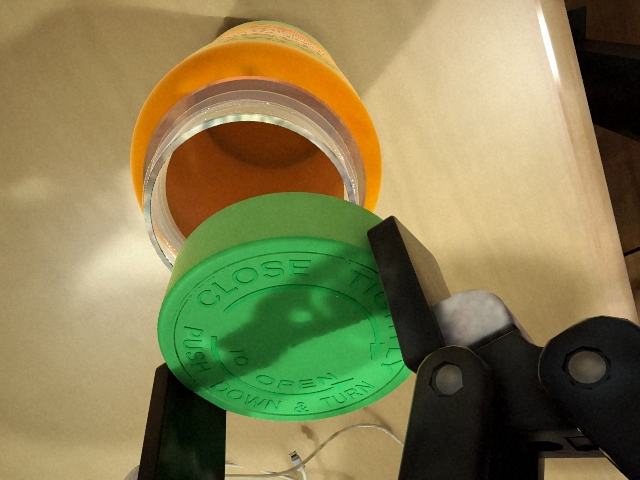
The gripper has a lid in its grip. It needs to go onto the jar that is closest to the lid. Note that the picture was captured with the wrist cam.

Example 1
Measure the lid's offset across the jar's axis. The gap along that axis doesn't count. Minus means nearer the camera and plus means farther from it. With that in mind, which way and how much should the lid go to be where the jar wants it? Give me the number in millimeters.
-18.0 mm
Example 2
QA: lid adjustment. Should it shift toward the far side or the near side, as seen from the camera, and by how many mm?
Near side, 18.0 mm
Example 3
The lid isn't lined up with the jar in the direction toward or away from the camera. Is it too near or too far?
Too far
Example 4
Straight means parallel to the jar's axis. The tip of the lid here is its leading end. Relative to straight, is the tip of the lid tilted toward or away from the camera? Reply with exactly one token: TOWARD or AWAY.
TOWARD
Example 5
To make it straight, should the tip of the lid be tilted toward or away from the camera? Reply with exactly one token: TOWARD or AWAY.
AWAY
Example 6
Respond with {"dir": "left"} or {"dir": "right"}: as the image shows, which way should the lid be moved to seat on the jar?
{"dir": "left"}
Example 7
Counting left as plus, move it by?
13.6 mm
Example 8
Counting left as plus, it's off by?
-13.6 mm
